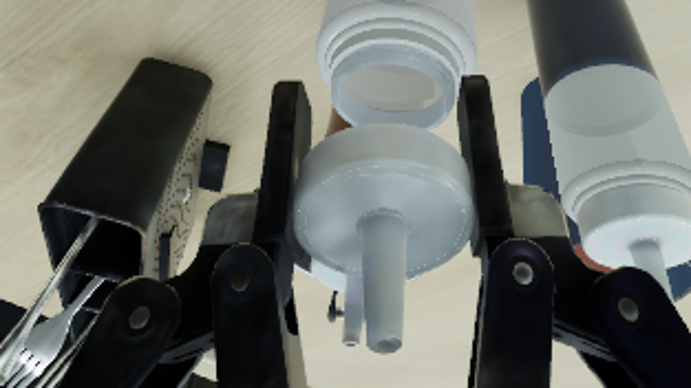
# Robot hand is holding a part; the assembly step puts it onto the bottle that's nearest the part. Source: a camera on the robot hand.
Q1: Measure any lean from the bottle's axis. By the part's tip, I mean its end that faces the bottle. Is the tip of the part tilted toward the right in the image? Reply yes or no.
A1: no
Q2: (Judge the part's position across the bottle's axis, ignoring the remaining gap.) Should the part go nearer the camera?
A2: No
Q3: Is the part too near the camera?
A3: Yes
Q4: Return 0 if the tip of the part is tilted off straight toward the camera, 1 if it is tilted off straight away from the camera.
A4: 1
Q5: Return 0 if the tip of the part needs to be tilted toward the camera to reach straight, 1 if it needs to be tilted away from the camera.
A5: 0
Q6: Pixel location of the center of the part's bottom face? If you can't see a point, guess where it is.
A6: [383, 184]
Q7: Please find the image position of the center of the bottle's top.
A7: [391, 101]
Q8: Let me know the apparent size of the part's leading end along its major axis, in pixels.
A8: 173
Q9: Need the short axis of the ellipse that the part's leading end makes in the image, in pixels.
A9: 117
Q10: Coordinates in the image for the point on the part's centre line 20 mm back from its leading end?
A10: [384, 269]
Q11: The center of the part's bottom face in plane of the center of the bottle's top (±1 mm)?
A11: no
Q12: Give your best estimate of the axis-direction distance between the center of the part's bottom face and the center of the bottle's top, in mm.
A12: 26.8
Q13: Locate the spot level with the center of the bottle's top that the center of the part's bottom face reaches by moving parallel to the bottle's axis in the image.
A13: [392, 92]
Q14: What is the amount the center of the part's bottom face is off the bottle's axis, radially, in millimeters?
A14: 4.1
